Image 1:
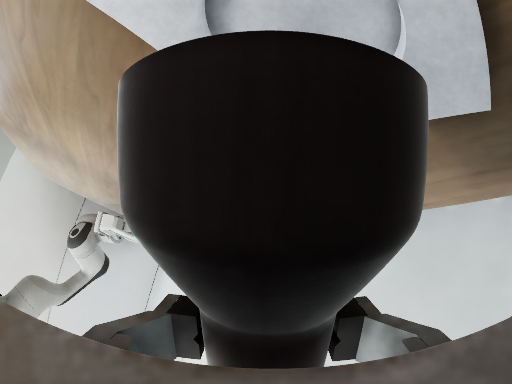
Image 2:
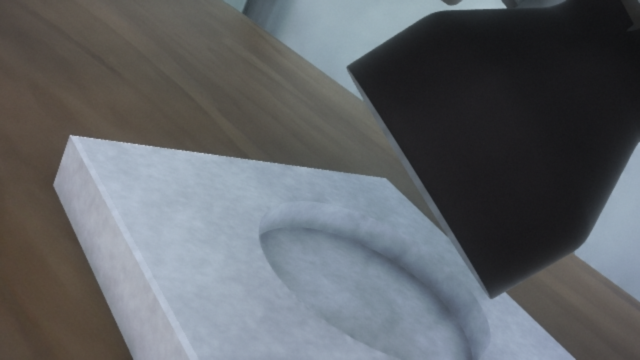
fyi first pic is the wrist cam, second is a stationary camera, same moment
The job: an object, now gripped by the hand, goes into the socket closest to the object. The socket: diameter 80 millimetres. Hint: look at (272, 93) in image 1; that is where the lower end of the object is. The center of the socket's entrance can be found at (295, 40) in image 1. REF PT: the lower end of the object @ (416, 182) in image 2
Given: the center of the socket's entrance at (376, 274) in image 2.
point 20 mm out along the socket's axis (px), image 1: (284, 73)
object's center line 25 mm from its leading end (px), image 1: (271, 184)
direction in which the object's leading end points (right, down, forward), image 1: [0.01, -0.98, -0.18]
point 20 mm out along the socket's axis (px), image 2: (406, 222)
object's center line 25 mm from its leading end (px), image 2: (490, 137)
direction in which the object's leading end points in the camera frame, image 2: [-0.85, 0.52, 0.09]
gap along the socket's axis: 33 mm
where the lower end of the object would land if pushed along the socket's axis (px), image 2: (366, 270)
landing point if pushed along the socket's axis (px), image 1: (293, 32)
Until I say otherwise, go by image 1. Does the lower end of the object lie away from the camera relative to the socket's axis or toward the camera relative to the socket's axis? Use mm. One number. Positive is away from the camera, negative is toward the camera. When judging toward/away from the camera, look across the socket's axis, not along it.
-3
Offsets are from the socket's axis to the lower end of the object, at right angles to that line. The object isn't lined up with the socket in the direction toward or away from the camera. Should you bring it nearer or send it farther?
Farther
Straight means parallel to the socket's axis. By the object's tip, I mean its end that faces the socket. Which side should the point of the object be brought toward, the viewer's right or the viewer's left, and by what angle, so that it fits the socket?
The viewer's right, 16°
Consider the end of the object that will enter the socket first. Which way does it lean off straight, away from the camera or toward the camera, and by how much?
Toward the camera, 31°
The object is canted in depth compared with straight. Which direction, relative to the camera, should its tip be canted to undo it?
Away from the camera
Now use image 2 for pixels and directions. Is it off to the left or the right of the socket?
left
